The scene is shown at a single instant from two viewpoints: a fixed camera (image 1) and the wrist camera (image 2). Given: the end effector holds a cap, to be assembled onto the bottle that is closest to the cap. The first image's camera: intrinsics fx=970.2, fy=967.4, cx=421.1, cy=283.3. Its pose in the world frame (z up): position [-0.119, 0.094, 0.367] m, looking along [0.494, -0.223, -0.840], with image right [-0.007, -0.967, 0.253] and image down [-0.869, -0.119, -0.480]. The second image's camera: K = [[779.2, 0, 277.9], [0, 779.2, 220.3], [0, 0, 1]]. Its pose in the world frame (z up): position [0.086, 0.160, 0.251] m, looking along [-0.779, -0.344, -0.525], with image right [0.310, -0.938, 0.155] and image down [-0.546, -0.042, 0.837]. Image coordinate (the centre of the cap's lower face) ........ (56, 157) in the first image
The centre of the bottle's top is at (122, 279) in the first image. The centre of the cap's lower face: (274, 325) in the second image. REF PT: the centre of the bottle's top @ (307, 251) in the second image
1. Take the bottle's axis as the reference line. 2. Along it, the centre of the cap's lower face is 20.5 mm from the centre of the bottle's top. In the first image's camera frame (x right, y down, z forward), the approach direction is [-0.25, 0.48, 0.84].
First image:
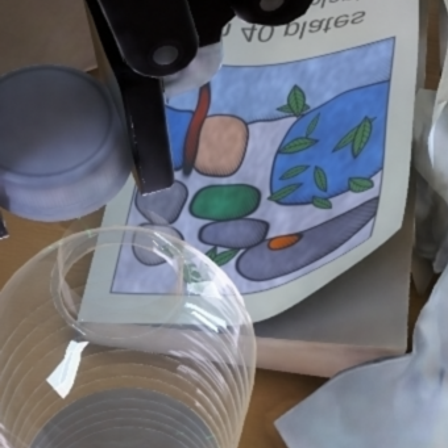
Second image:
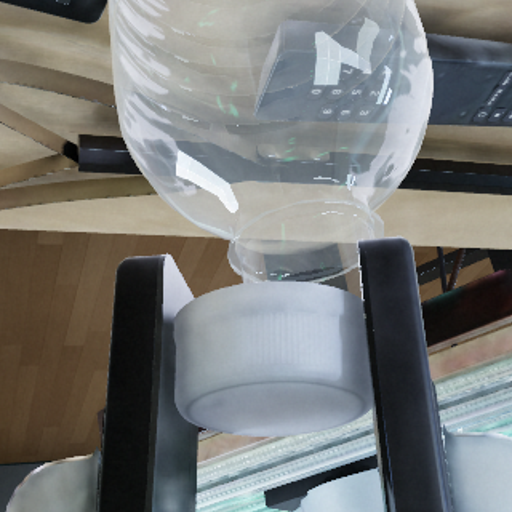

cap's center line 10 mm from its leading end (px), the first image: (46, 126)
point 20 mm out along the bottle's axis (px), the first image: (121, 227)
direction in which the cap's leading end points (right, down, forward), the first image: [-0.15, 0.44, 0.89]
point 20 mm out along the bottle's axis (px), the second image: (329, 358)
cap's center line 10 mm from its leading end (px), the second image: (276, 394)
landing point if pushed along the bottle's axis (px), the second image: (254, 203)
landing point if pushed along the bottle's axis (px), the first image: (62, 215)

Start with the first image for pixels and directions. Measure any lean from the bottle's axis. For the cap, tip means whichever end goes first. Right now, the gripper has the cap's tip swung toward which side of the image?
Right

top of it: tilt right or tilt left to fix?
right

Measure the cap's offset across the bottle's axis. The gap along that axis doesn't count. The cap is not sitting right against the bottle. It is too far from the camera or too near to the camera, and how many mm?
Too far from the camera, by 16 mm.

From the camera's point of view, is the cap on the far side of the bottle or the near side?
The far side

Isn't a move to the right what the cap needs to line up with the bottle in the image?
Yes

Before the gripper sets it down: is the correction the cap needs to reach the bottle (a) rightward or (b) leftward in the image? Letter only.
a

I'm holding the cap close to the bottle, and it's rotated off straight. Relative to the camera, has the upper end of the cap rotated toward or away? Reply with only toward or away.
toward

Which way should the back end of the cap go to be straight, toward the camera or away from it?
Away from the camera, by 2°.

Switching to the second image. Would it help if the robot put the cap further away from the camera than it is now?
Yes

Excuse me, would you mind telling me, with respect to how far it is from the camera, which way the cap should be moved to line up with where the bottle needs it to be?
Farther from the camera

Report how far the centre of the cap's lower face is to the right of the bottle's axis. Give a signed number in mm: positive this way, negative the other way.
-7

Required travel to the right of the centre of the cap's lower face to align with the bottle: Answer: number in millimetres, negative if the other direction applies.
7
